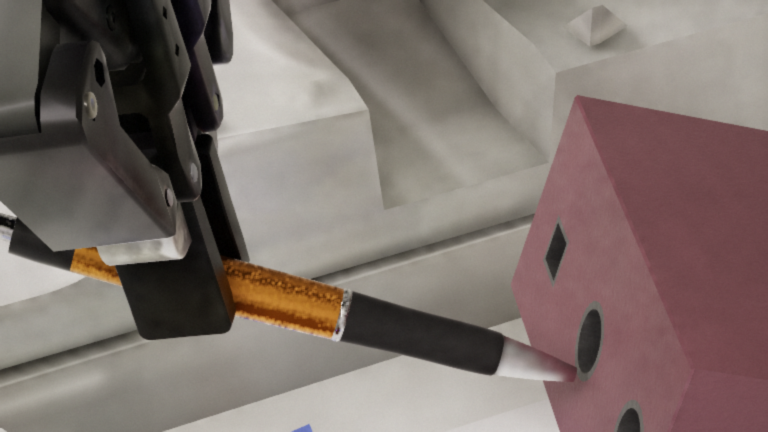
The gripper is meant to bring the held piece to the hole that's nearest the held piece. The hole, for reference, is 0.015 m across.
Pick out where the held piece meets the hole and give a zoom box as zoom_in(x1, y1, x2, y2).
zoom_in(400, 222, 610, 432)
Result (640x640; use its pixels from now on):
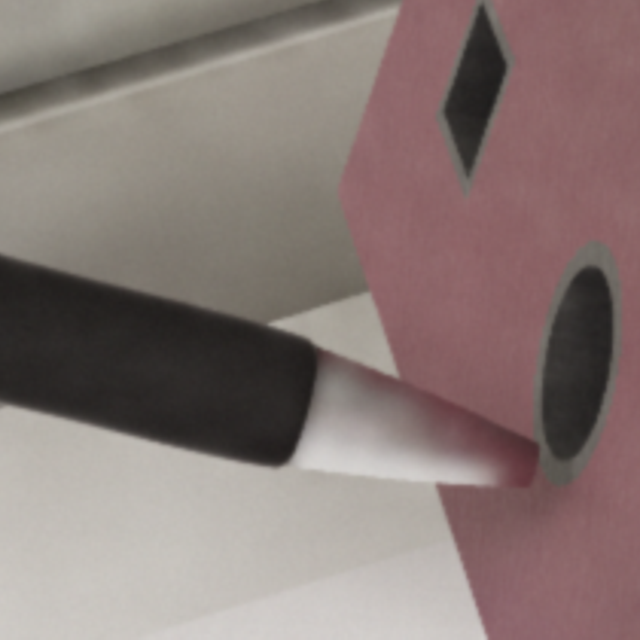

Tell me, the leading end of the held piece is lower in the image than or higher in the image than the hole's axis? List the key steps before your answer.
Leading end at (533, 465), hole at (577, 363)
Gap along the axis ≈ 3.8 mm
Pushed straight in, it lands at (580, 473)
Its miss has a component of 107.8 px down in the image
Scale that way ≈ 13.29 px/mm
Offset = 107.8 / 13.29 = 8.1 mm
=> Lower

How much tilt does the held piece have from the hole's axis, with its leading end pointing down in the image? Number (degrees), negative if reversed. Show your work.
Leading end at (533, 465)
30 mm back along its center line: (148, 366)
If it were straight, that would be at (153, 405)
The difference has a component of 37.2 px up in the image
At about 13.49 px/mm, that's 37.2 / 13.49 = 2.8 mm
Its tail end leans asin(2.8 / 30) = 5° that way, so its leading end points down in the image
=> 5

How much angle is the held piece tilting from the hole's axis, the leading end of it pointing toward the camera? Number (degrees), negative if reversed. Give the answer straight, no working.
9

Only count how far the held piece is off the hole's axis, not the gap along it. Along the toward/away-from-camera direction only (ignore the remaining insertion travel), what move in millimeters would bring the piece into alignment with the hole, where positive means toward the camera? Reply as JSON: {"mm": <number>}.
{"mm": -4.7}

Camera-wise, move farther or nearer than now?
Farther
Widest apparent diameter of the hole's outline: 198 px
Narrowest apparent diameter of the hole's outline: 65 px
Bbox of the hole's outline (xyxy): [541, 265, 613, 461]
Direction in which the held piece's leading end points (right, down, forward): [0.96, 0.25, 0.09]
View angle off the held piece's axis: 80°
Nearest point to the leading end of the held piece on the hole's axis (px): (529, 355)
